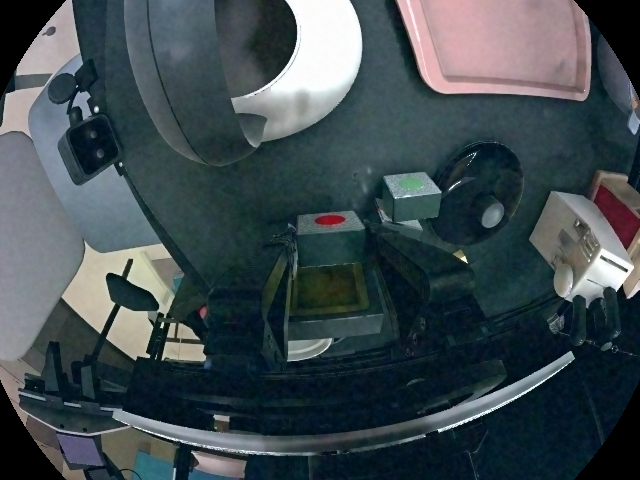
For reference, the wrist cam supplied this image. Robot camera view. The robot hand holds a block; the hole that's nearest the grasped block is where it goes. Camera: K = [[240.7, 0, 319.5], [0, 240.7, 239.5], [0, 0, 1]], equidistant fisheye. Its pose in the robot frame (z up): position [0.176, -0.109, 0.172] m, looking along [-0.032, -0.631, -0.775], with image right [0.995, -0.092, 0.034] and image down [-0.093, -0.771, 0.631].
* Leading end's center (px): (330, 253)
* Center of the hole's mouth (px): (325, 282)
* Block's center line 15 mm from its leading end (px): (329, 230)
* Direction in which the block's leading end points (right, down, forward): [0.06, 0.94, 0.34]
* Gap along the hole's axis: 0.013 m
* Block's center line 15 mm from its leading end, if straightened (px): (328, 234)
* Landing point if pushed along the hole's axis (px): (331, 268)
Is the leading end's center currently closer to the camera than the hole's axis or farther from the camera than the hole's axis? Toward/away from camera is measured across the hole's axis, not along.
Farther
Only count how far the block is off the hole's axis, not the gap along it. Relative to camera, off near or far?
Far
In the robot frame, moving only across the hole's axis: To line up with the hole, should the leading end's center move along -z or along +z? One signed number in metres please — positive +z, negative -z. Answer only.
+0.011
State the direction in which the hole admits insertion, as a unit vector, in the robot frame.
[0.00, -1.00, 0.00]
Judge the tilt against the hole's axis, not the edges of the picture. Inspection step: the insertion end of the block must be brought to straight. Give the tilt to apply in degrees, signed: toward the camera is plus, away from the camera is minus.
-19°
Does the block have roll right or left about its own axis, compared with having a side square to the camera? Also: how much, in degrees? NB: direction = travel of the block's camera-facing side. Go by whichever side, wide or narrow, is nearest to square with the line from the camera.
5 degrees right
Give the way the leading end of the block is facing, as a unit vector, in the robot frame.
[-0.04, -0.94, 0.33]
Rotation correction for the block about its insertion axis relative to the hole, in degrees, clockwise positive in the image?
+3
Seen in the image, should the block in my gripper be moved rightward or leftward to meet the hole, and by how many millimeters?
Leftward, 5 mm
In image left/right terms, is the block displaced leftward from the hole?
No
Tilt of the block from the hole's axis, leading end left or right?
Left
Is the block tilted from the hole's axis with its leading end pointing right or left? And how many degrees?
3 degrees left
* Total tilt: 19 degrees
